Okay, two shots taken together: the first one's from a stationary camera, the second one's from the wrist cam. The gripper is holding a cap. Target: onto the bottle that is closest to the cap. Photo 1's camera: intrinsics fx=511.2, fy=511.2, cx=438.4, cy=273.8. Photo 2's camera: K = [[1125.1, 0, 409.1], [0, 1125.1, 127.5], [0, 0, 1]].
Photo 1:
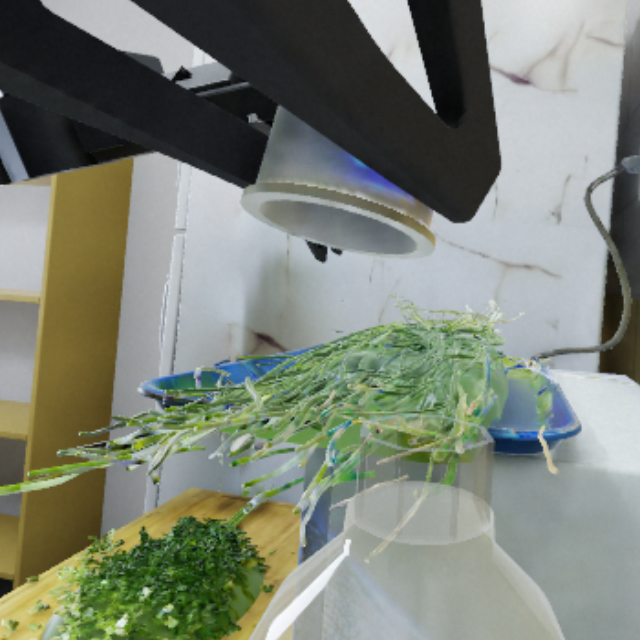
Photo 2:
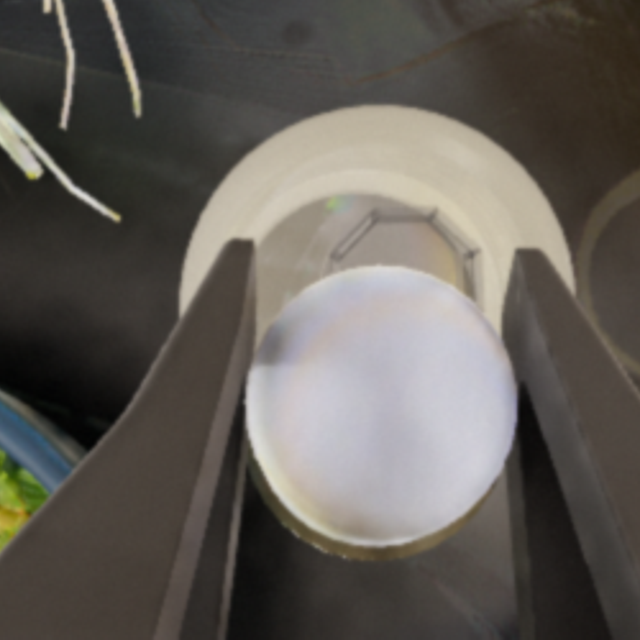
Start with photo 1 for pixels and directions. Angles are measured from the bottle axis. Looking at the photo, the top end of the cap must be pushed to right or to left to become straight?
left

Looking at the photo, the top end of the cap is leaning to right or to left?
right

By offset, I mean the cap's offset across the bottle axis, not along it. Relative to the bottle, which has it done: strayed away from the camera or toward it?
toward

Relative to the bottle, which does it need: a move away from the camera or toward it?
away

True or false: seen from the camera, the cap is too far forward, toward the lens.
True

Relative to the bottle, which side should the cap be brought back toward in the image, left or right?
Right

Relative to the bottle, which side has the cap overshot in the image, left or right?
Left

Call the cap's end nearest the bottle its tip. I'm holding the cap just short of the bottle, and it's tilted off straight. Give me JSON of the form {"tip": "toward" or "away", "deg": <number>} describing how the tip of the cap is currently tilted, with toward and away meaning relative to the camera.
{"tip": "toward", "deg": 8}

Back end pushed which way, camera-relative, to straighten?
Toward the camera.
